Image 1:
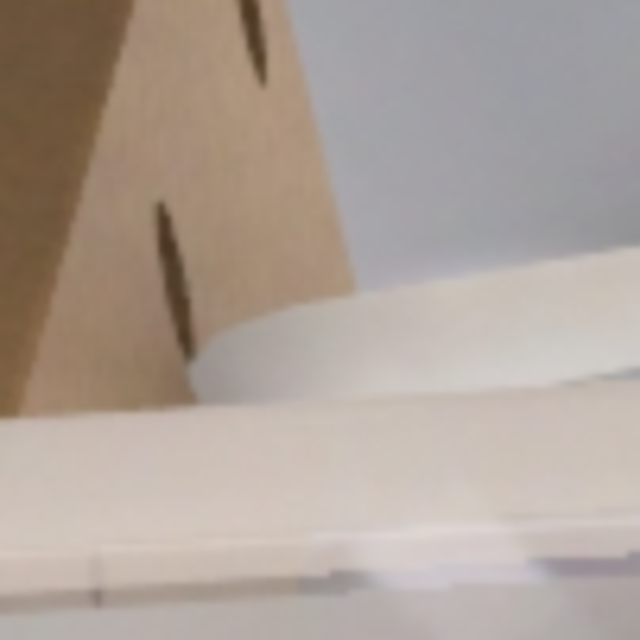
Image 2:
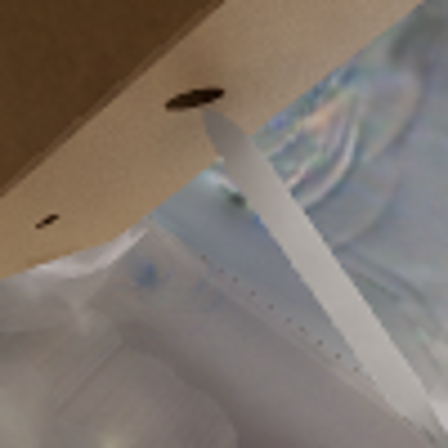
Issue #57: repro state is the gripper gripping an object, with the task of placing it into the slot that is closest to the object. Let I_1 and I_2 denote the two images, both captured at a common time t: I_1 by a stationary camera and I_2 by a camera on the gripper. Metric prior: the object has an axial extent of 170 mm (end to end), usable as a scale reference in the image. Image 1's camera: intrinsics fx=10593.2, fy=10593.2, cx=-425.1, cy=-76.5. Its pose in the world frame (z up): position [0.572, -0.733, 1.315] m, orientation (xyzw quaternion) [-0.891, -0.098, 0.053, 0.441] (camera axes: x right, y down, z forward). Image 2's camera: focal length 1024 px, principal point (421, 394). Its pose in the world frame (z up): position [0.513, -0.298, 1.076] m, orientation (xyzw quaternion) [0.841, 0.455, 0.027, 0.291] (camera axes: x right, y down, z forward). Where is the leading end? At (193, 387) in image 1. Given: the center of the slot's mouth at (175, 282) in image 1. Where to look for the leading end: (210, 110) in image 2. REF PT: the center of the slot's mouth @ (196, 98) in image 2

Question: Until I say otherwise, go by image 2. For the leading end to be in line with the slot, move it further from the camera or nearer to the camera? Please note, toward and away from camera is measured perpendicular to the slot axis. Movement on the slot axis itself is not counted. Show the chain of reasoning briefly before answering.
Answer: Image 2: leading end at (210, 110), slot at (196, 98)
Image 1: leading end at (193, 387), slot at (175, 282)
Let g be the gap along the axis, d the offset away from image 2's camera, and s the offset to the right in image 2
s ≈ 0.5 mm
In image 2 it looks 1.5 mm out along the axis: 0.97 g + 0.23 d = 1.5
In image 1 it looks 5.1 mm across the axis (down is positive): 0.99 d - 0.14 s = 5.1
Solving: g = 0.3 mm, d = 5.2 mm
So: Nearer
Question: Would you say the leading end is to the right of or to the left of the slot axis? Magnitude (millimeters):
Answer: Right, 0.5 mm
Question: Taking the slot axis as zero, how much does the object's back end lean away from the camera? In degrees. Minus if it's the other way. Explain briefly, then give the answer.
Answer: If it were straight, the object would be seen about 78° from end-on
It's seen about 71° from end-on
Its back end leans 78 - 71 = 7° nearer to the camera, so its leading end points further from the camera
So: -7
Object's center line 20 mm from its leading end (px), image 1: (598, 314)
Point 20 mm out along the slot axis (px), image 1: (583, 264)
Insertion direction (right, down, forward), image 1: [-0.95, 0.05, 0.31]
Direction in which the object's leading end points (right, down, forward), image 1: [-0.94, 0.18, 0.27]
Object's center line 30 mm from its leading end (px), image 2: (398, 382)
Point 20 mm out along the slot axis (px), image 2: (320, 298)
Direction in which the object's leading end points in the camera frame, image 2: [-0.57, -0.82, 0.01]
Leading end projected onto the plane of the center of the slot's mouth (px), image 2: (208, 107)
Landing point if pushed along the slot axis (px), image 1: (186, 387)
